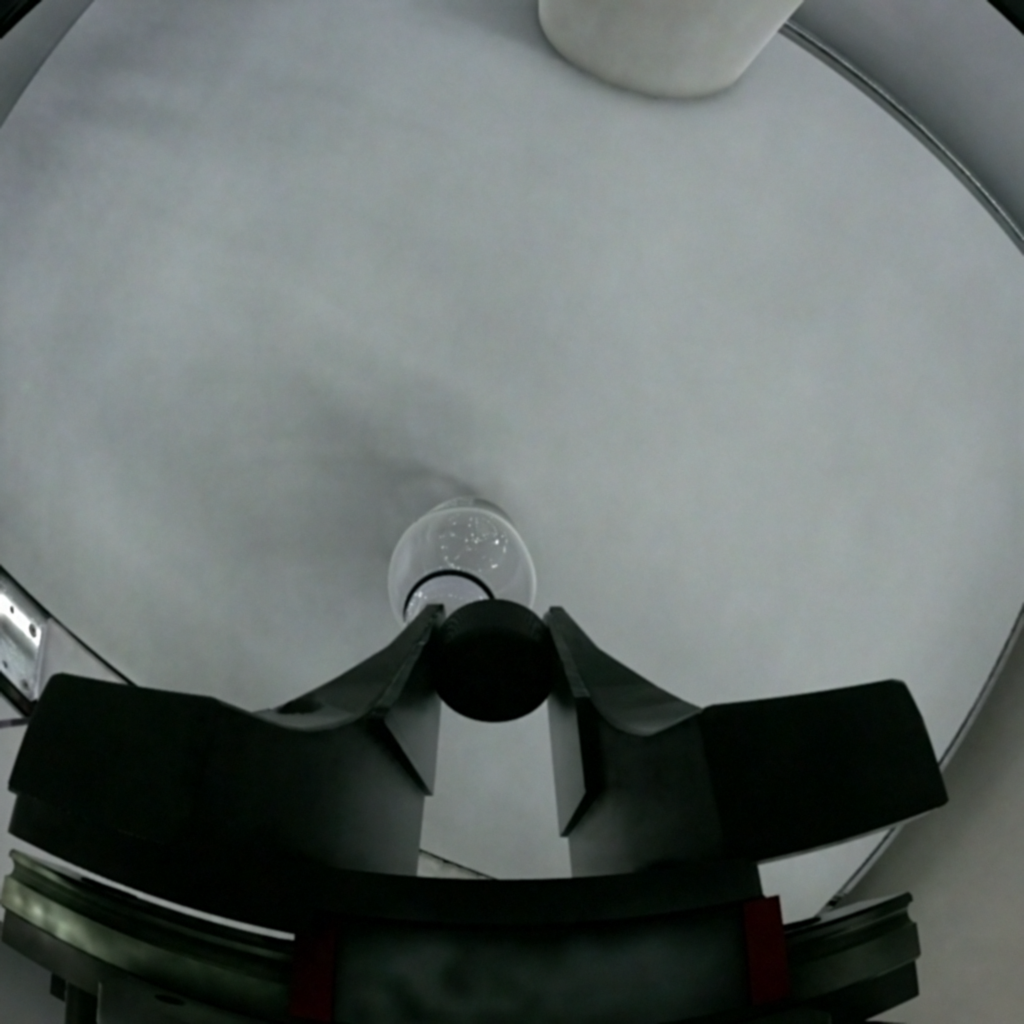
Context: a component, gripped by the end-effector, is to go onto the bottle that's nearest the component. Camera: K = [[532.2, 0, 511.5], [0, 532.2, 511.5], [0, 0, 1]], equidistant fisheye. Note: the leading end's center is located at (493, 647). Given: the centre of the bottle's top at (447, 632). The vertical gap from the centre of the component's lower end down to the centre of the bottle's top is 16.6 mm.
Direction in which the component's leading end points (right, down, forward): [-0.01, -0.36, 0.93]
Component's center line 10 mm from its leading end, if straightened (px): (493, 662)
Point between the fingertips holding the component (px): (494, 598)
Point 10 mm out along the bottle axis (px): (443, 644)
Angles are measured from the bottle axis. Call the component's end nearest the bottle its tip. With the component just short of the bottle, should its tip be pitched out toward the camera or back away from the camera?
Back away from the camera
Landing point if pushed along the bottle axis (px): (494, 626)
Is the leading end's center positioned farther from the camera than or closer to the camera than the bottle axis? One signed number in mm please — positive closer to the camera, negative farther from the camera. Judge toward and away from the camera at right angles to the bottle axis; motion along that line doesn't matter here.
3.8
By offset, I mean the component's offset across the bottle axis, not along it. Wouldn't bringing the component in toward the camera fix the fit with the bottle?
No
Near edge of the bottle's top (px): (452, 591)
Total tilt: 14°
